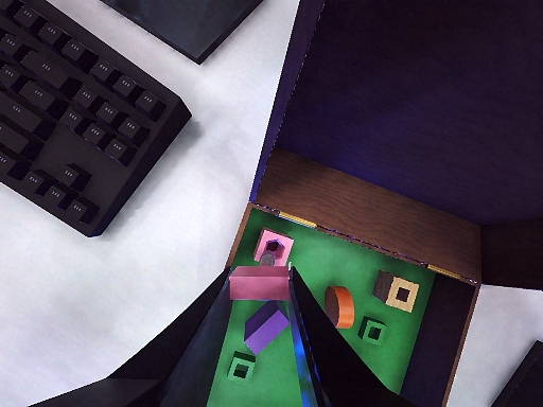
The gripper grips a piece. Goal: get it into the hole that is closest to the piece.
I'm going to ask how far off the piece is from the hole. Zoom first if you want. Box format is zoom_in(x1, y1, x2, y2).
zoom_in(200, 200, 310, 310)
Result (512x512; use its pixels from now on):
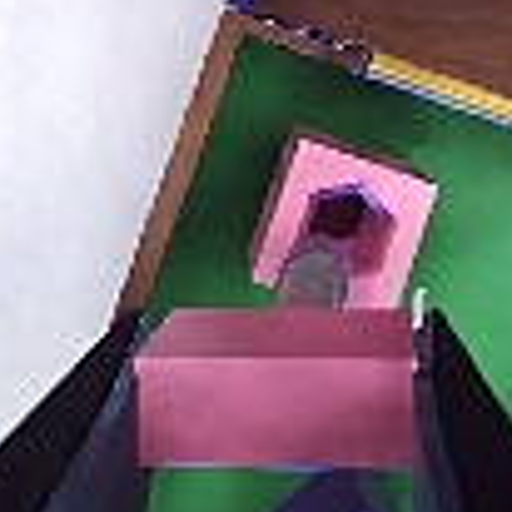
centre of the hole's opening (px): [345, 232]
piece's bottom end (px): [317, 266]
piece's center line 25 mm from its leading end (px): [305, 309]
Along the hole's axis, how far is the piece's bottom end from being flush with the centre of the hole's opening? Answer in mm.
Unclear from nearly end-on: about 0 to 12 mm. A look from the side would help.
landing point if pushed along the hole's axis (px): [316, 263]
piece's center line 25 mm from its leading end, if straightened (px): [331, 311]
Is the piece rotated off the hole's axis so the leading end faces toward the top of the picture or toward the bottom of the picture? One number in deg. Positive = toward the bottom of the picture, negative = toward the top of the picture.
1
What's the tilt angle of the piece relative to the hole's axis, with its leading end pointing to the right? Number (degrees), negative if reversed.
9
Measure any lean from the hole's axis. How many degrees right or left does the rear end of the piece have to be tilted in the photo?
9° right.
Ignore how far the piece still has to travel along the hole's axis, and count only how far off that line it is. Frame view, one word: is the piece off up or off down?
down
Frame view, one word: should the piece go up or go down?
up
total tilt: 9°
